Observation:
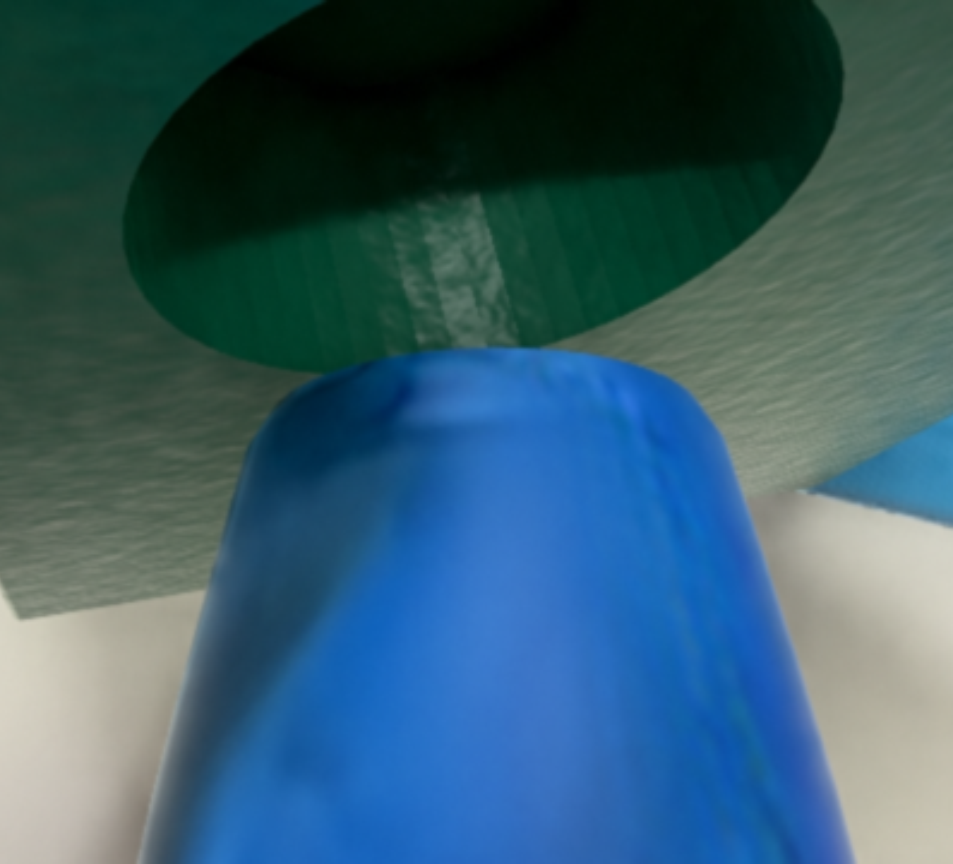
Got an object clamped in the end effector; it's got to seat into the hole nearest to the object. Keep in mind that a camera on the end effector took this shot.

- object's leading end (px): (485, 421)
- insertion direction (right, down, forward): [-0.24, -0.92, 0.31]
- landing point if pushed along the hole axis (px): (459, 321)
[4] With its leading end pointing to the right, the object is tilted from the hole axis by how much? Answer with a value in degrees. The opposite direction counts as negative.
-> 12
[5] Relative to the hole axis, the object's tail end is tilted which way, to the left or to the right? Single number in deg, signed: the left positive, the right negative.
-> 12
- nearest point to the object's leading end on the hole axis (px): (527, 339)
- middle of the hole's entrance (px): (494, 223)
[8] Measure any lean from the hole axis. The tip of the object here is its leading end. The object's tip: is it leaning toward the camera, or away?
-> away
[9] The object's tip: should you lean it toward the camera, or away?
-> toward
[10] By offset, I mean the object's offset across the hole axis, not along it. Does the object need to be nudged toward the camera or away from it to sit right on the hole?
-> Toward it
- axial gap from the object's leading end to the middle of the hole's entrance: 7.4 mm
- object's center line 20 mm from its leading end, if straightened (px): (564, 728)
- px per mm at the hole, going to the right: 17.5
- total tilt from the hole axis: 12°
